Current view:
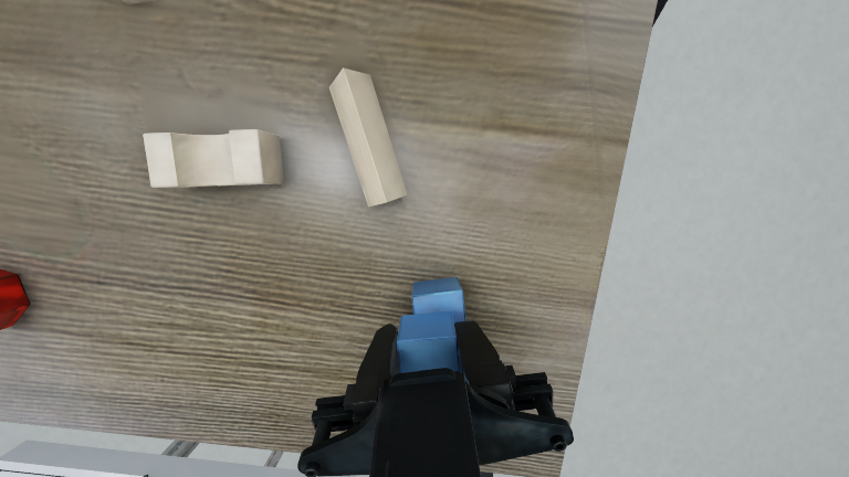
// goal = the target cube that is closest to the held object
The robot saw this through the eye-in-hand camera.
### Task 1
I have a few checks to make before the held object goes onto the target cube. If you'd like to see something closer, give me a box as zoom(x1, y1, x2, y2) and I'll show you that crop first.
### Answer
zoom(350, 250, 510, 410)
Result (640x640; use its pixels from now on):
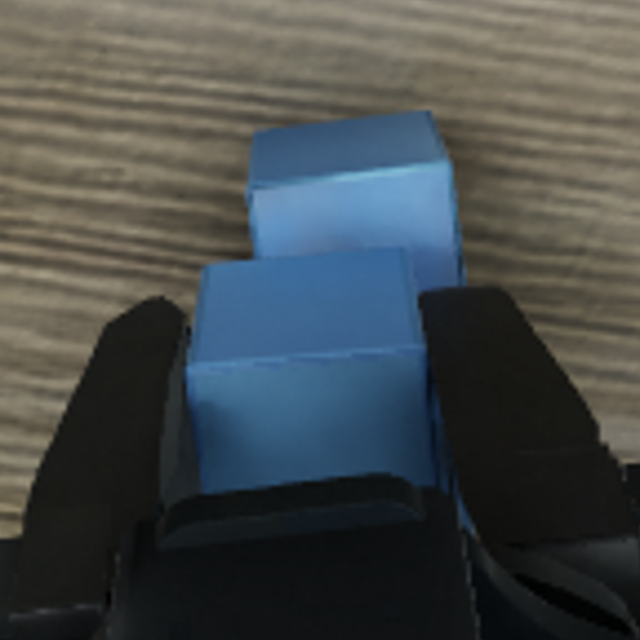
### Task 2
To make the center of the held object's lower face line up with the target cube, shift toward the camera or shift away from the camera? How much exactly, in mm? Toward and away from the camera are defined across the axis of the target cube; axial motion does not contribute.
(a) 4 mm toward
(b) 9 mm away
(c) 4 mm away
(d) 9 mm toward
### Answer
d
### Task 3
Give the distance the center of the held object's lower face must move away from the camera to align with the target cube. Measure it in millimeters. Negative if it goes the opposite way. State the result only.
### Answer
-9
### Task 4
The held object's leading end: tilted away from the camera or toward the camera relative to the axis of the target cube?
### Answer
toward
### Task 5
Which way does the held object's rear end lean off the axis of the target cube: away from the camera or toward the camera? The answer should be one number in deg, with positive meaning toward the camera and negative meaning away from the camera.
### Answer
-4
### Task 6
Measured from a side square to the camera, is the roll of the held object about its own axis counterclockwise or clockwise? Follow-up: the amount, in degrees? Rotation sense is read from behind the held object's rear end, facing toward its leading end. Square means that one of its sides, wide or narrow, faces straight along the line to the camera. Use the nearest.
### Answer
counterclockwise, 5°
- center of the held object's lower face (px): (314, 343)
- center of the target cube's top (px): (360, 273)
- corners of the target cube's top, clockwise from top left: (242, 185), (453, 159), (476, 360), (269, 384)
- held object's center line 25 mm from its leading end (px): (316, 441)
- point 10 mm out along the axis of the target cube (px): (363, 301)
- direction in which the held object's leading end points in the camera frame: [0.00, -0.22, 0.98]
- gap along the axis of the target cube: 3 mm
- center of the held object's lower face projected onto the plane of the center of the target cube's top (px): (314, 334)
